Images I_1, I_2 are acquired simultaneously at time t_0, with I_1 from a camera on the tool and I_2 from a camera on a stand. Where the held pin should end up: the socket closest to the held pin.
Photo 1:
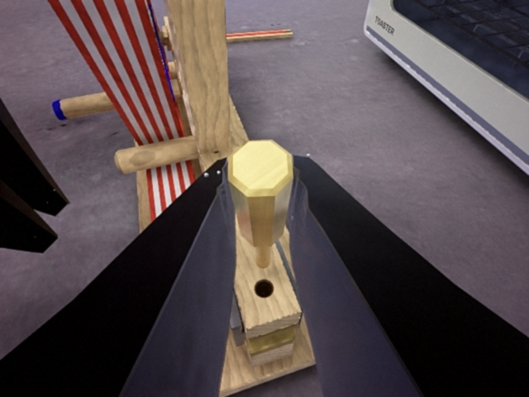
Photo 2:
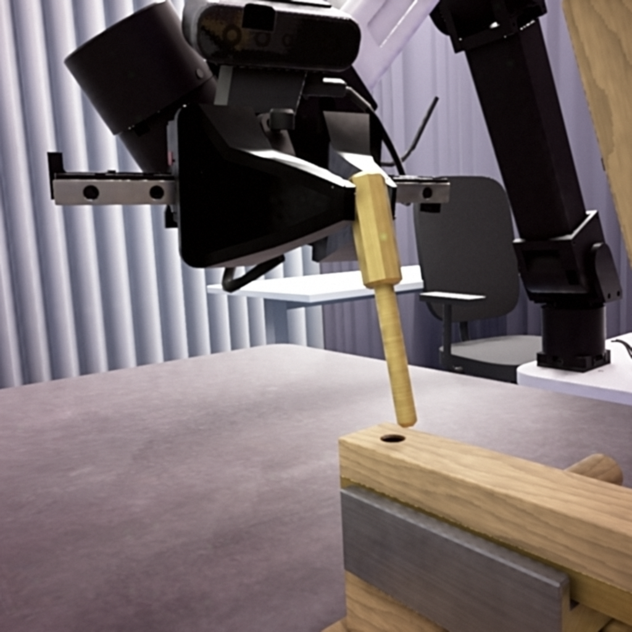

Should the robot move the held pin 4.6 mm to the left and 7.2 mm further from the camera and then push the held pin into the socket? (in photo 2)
Not yet. Tilt the held pin's top 8° to the right and 14° nearer to the camera, pivoting on its lower end. Then make that move, and slide it straight in.
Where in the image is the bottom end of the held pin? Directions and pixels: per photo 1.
x=262, y=261
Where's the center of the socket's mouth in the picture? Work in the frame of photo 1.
x=264, y=288
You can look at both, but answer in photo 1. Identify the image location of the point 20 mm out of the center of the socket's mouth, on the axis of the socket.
x=263, y=264
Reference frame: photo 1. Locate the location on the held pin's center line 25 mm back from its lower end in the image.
x=262, y=244
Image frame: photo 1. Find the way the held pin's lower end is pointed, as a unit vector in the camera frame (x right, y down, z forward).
[0.00, 0.41, 0.91]
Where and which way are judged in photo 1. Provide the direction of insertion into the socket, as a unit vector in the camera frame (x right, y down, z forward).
[0.00, 0.64, 0.77]
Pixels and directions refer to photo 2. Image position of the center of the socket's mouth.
x=392, y=438
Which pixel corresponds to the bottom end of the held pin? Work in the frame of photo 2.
x=408, y=426
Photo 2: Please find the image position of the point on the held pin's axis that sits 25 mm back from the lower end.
x=393, y=341
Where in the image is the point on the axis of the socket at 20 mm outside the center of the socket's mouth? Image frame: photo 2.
x=390, y=373
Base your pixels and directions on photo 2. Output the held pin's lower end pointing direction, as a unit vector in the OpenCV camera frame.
[0.16, 0.98, -0.13]
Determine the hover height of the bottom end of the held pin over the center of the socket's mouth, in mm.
5.9 mm
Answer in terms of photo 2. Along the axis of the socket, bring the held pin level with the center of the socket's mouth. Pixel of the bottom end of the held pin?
x=408, y=446
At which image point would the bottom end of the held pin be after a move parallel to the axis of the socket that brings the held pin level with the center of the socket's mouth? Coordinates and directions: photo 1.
x=263, y=268
